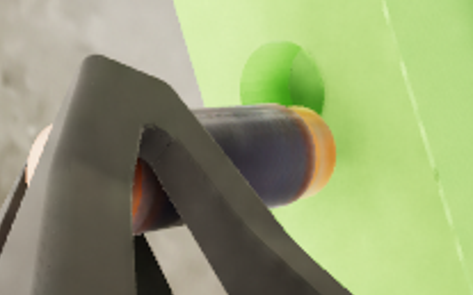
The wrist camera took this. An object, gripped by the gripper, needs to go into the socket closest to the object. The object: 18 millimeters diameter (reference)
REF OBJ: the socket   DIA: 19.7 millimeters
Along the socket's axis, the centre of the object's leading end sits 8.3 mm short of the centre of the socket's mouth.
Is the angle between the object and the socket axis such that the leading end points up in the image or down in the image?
Down

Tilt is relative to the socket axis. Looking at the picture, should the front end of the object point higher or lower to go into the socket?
higher

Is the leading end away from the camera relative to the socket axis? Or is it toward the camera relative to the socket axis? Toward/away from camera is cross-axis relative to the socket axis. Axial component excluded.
Toward

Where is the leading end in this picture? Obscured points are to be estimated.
(298, 152)

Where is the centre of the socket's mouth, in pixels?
(280, 92)

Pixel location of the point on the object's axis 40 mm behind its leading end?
(149, 170)

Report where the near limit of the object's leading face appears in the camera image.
(337, 146)

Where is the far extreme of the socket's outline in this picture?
(240, 101)

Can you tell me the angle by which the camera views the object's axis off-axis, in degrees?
34.2°

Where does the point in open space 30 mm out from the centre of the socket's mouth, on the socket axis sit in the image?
(175, 108)

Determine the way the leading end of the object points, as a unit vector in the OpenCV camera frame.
[0.61, -0.09, 0.79]
